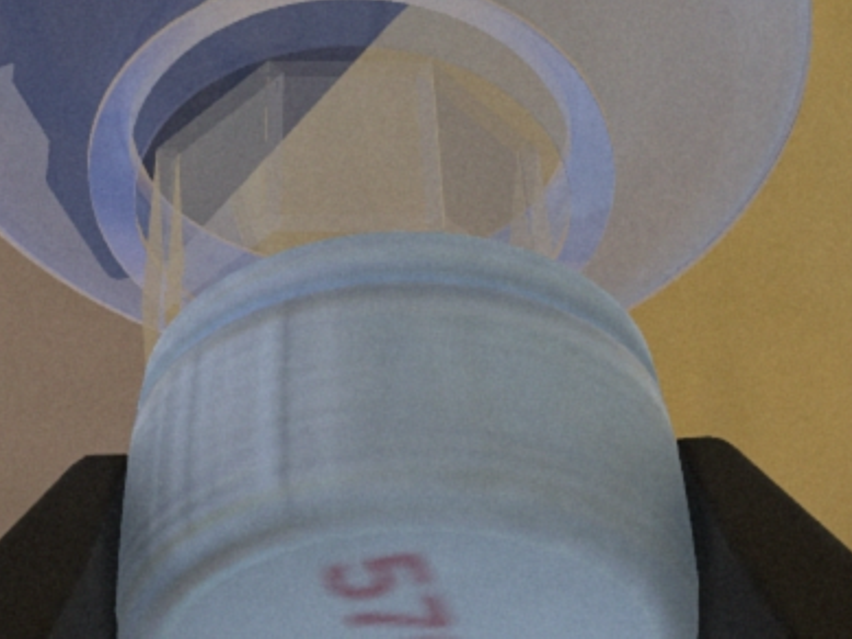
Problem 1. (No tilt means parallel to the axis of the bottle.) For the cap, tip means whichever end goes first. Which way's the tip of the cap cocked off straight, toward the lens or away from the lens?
Toward
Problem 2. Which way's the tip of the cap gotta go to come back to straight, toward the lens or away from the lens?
Away
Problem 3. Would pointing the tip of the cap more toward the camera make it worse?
Yes
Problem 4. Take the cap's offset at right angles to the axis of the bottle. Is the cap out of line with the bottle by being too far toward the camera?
No
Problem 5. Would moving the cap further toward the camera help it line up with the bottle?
Yes
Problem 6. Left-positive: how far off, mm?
-2.9 mm
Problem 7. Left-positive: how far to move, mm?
2.9 mm
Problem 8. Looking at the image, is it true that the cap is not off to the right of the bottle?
No
